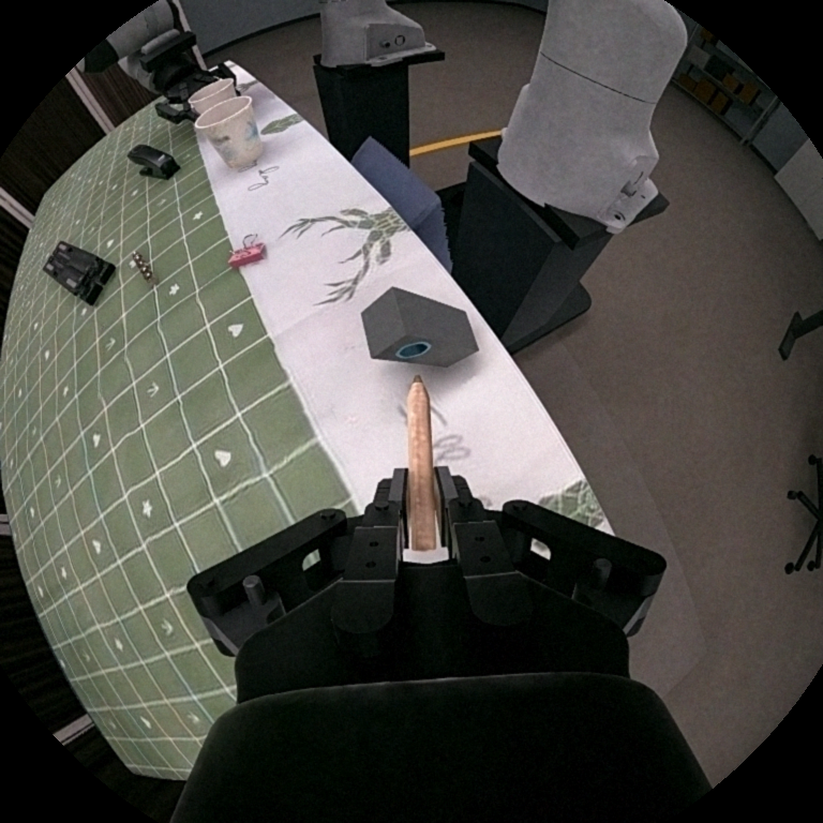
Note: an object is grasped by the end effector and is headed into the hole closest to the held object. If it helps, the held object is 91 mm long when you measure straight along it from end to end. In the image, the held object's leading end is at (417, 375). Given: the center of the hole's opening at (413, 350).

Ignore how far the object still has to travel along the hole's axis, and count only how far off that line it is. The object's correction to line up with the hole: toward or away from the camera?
Away
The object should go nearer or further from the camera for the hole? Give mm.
Further, 11 mm.
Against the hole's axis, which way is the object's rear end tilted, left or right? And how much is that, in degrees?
Left, 11.7 degrees
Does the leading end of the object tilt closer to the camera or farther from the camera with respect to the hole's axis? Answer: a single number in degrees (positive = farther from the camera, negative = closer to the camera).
7.7
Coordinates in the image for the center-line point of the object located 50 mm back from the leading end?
(421, 468)
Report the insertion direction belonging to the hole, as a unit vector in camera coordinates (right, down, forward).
[-0.25, -0.95, 0.20]
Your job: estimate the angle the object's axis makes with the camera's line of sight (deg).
65.5 degrees
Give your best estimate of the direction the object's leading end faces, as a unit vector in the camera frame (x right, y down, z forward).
[-0.03, -0.95, 0.32]
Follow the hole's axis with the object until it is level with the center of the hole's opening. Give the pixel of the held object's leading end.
(408, 343)
